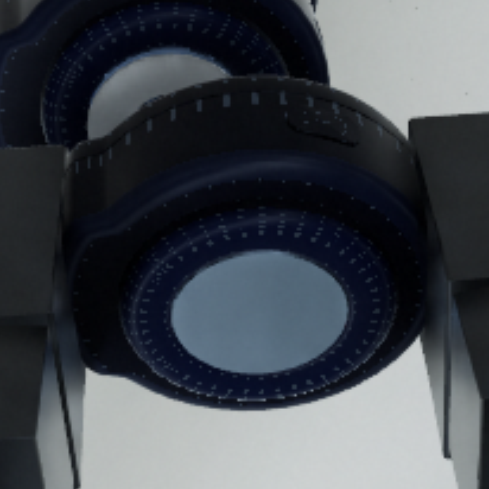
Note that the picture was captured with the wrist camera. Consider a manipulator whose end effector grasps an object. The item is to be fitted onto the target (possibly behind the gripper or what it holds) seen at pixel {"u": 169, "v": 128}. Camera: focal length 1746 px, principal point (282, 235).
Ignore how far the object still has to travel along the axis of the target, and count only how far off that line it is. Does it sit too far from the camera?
Yes.
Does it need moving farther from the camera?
No.
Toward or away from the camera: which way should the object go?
Toward the camera
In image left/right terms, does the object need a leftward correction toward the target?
Yes
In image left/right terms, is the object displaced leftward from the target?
No
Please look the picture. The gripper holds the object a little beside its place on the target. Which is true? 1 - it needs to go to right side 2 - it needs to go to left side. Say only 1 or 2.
2
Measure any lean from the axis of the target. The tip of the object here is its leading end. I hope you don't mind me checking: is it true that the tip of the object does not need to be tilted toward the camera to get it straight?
Yes
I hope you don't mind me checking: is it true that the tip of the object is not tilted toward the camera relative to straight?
No
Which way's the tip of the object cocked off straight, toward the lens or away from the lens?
Toward
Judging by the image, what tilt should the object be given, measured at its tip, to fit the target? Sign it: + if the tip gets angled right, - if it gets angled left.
-3°
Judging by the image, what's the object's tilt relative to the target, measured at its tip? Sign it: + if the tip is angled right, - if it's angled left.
3°
